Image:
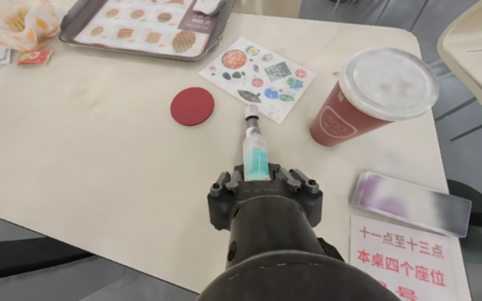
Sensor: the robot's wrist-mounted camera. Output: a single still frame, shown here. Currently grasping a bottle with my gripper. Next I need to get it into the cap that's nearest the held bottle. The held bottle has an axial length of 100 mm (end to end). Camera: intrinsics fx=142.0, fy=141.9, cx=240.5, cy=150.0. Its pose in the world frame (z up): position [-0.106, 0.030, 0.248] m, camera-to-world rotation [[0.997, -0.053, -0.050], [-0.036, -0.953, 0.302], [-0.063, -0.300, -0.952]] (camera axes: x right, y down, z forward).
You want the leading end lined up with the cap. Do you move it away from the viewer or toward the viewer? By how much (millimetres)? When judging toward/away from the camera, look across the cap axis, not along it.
Hard to tell from this view: somewhere between 5.0 mm toward and 11.0 mm away. A closer look or another angle would help.
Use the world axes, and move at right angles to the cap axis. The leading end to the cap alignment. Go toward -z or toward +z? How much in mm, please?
Unclear from this view: somewhere between 12.0 mm -z and 3.0 mm +z. I'd look again from closer, or from another side.
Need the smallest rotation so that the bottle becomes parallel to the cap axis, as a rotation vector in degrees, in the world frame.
[9, 0, 0]
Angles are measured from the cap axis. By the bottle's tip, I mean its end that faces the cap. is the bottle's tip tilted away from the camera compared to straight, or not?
yes
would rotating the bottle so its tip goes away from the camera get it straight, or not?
no
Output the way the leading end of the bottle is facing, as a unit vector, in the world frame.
[0.00, 0.99, -0.15]
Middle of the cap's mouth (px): (252, 118)
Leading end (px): (252, 121)
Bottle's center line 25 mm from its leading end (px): (253, 133)
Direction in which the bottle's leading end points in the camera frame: [-0.02, -0.90, 0.44]
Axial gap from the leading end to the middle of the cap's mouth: 7.7 mm
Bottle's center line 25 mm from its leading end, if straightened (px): (253, 134)
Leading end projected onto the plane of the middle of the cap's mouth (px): (252, 117)
